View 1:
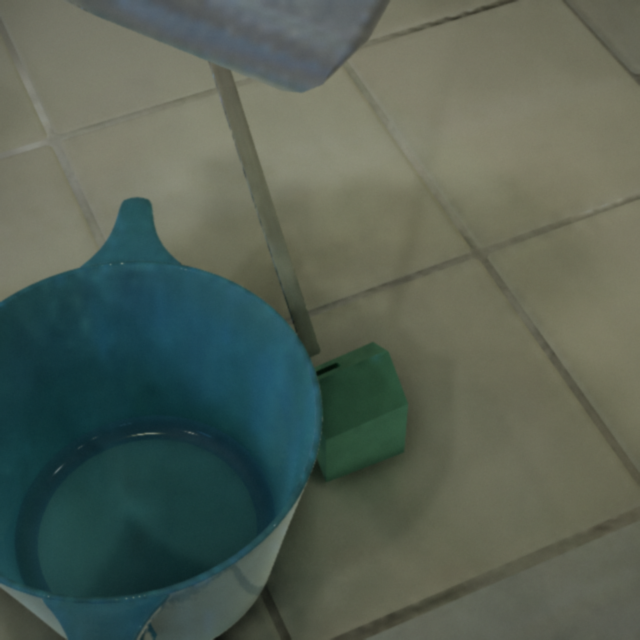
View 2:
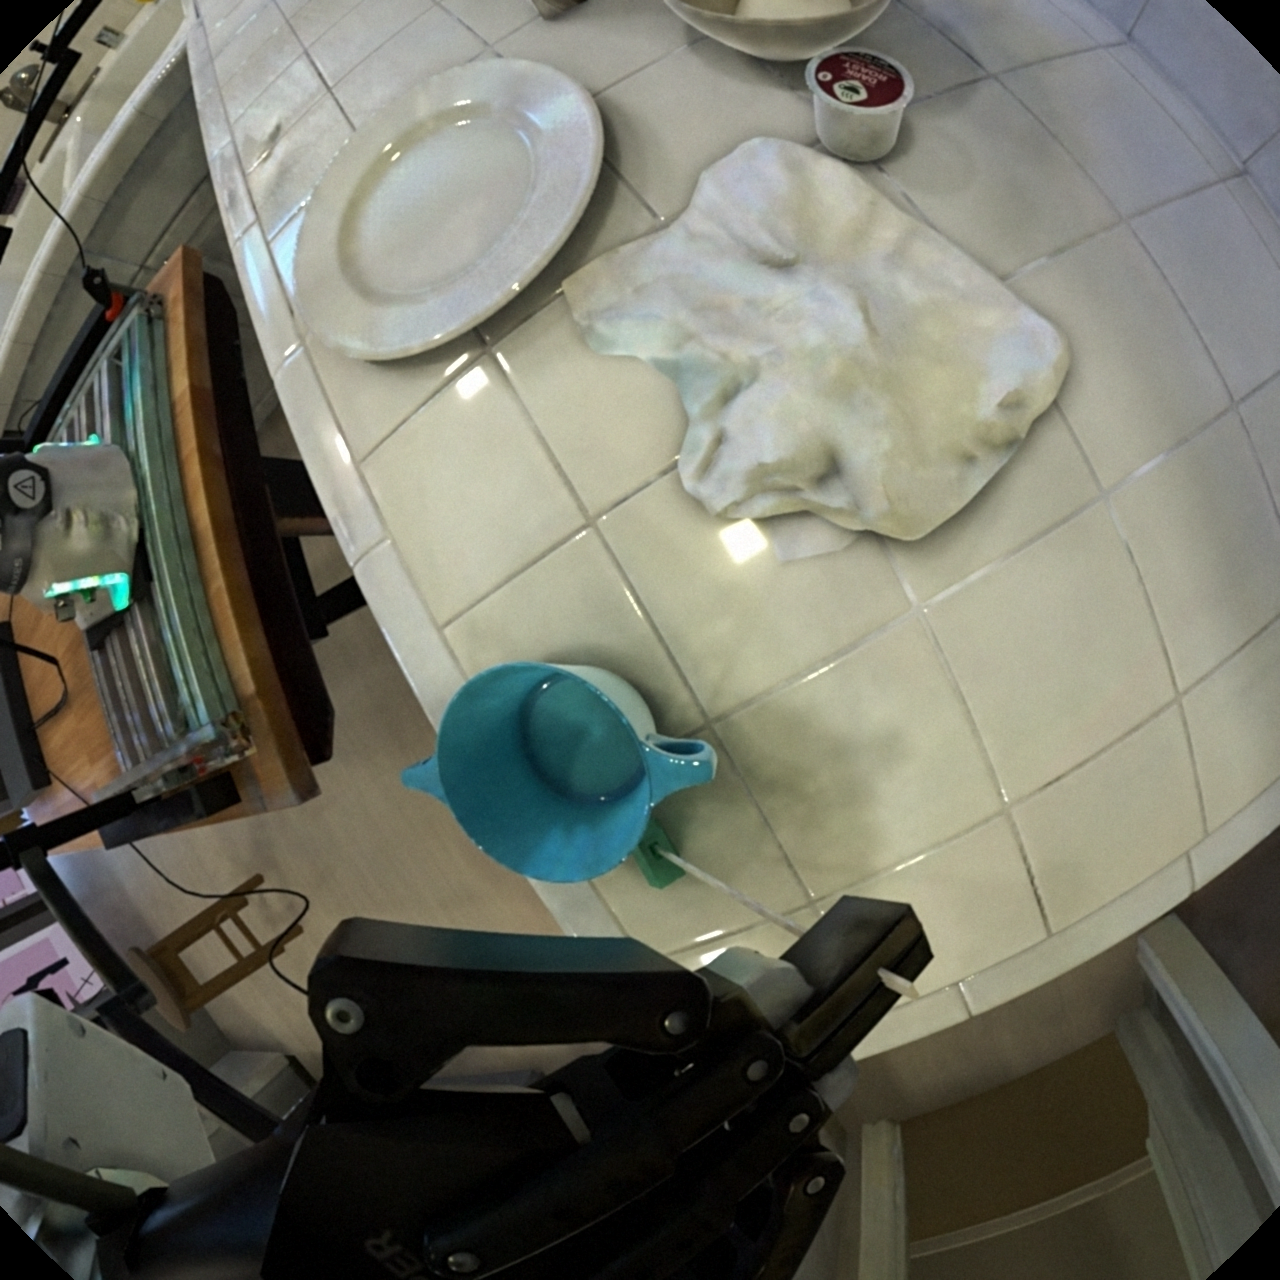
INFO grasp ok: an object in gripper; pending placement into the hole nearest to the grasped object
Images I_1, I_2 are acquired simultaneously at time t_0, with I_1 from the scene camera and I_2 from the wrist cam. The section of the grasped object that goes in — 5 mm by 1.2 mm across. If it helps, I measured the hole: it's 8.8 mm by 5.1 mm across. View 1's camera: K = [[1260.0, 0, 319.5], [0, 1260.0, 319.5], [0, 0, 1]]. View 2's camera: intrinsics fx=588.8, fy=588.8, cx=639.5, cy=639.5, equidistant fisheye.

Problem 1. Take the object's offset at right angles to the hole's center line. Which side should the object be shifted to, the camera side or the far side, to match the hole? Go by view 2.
The far side, 1.5 mm.

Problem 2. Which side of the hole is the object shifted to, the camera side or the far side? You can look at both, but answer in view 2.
The camera side, 1.5 mm.

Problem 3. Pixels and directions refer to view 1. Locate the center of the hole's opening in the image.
[324, 370]

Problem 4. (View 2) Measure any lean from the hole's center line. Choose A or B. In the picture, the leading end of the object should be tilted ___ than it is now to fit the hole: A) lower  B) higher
A

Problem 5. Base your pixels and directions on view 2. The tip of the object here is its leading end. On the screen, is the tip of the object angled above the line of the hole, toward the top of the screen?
Yes

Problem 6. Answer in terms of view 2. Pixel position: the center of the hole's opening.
[656, 851]

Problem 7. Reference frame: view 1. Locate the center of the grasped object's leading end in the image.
[312, 355]

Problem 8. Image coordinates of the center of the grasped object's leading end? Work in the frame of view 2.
[658, 849]

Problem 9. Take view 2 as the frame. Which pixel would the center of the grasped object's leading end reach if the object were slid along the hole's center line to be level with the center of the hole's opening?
[653, 848]

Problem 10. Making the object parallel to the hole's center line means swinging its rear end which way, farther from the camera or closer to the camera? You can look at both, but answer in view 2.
farther

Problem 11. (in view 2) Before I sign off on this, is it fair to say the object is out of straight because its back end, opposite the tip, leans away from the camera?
No

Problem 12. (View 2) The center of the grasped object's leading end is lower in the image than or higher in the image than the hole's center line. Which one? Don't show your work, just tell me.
higher

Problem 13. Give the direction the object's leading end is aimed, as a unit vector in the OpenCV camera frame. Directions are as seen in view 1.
[0.28, 0.90, 0.34]

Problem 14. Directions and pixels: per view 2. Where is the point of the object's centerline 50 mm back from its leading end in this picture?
[692, 870]

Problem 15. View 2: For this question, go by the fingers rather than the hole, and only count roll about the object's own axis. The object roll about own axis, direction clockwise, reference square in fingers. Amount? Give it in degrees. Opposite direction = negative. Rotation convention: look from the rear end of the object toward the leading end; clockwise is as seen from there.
-2.2

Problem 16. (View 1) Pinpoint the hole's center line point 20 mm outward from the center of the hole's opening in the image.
[299, 304]

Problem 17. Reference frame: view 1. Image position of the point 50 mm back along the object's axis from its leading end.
[259, 186]

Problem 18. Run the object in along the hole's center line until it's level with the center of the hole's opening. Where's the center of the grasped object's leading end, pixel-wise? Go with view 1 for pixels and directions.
[319, 373]

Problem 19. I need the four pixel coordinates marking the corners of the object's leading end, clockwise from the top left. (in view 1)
[304, 358], [319, 351], [321, 352], [305, 359]

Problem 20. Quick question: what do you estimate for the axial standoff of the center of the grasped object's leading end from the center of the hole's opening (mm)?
5.4 mm
